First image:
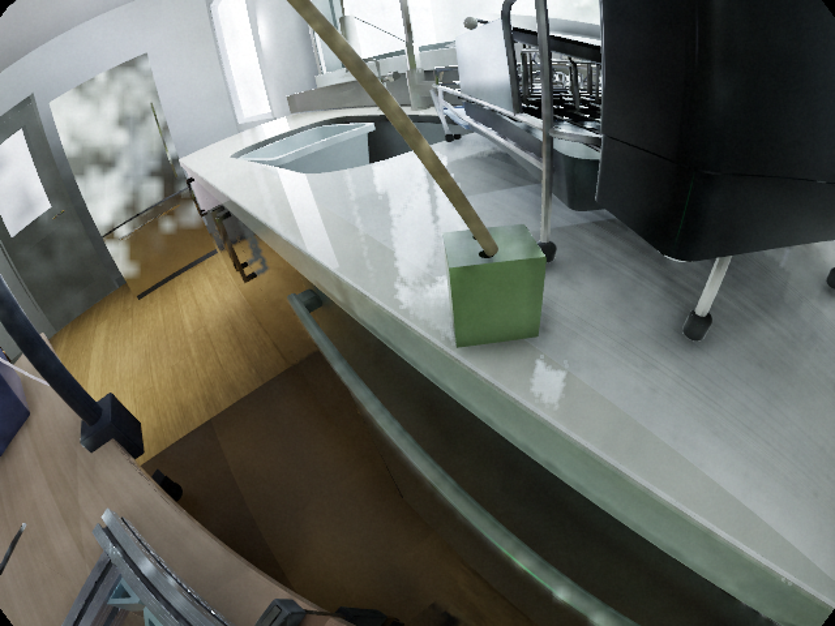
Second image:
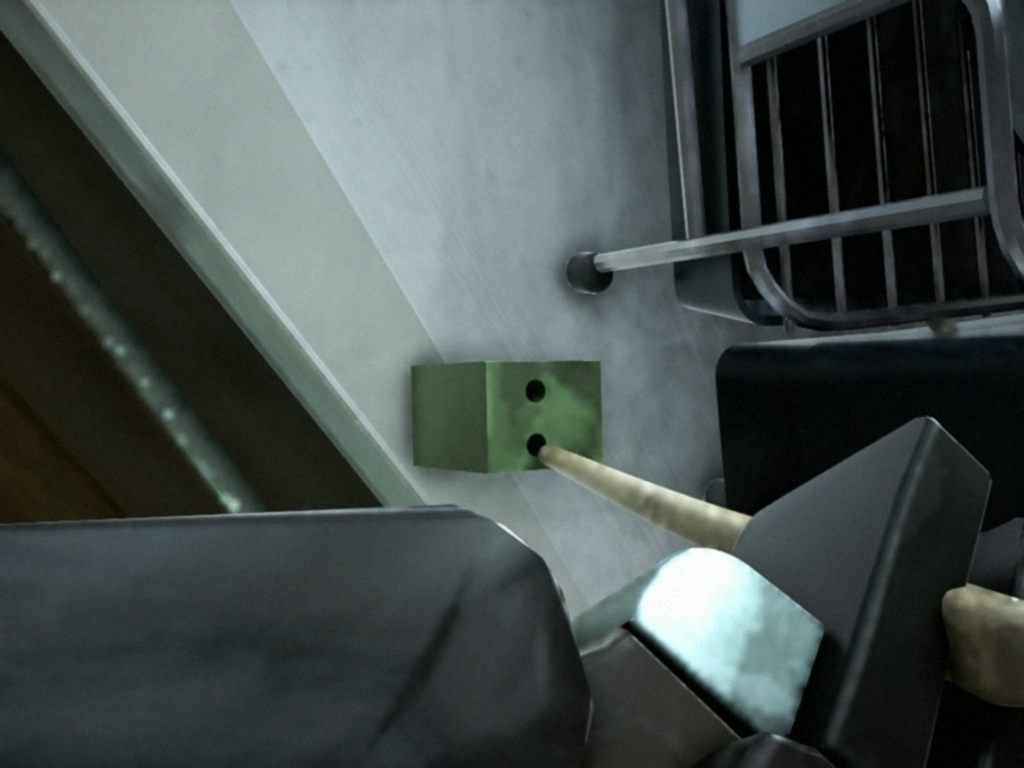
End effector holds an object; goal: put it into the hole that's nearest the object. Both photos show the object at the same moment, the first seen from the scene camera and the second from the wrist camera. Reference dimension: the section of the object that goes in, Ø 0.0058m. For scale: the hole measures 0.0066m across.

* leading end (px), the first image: (493, 252)
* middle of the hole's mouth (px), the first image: (486, 254)
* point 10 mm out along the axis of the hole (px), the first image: (485, 232)
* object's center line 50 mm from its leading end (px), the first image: (422, 148)
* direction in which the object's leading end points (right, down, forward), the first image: [0.57, 0.63, 0.53]
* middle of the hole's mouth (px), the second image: (536, 445)
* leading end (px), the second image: (547, 454)
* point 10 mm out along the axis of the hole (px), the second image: (556, 446)
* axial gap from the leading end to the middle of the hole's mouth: 2 mm
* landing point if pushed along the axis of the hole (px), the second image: (543, 454)
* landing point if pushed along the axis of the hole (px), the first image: (493, 256)

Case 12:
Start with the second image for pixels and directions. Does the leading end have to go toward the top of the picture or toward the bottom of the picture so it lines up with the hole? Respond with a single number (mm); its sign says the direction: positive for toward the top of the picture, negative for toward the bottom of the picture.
+2

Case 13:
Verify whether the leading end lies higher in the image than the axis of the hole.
no

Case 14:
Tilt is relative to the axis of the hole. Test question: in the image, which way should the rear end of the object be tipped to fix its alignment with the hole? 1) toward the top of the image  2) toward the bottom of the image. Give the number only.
1

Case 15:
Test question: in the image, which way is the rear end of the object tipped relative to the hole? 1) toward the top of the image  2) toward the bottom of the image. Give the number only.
2

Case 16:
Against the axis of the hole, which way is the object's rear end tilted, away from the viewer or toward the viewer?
toward

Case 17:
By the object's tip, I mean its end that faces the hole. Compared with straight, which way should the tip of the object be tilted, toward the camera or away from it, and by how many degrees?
Toward the camera, 27°

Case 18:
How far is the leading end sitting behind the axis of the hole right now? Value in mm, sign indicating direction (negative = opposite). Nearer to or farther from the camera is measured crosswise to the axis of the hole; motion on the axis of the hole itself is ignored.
+3

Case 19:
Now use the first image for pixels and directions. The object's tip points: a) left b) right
b
